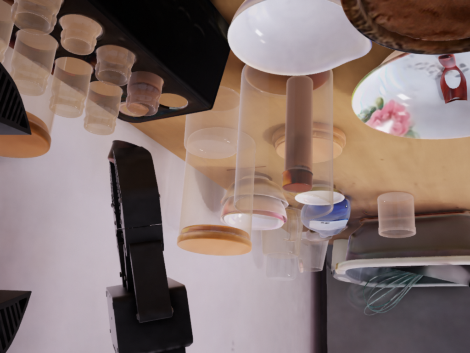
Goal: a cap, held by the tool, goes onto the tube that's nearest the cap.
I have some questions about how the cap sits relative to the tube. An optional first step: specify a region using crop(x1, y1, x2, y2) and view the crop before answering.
crop(70, 70, 180, 180)
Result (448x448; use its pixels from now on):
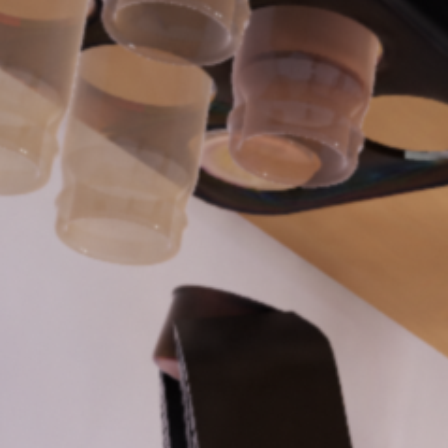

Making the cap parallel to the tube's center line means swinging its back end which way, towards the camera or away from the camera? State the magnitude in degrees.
Towards, 10°

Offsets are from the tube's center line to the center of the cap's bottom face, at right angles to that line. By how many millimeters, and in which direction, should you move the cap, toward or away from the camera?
1.8 mm away from the camera

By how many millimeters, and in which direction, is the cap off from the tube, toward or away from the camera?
1.8 mm toward the camera

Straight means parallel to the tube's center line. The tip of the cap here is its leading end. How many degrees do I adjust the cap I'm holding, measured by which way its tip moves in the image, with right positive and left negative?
-11°

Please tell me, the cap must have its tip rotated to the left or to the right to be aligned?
To the left.
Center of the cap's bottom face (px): (249, 315)
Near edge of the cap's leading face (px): (248, 297)
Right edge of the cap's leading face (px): (325, 340)
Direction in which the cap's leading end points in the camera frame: [0.28, -0.94, 0.21]
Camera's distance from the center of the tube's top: 43.6 cm
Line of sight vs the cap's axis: 78°
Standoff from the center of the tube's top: 35.7 mm
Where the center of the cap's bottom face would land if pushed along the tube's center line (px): (272, 153)
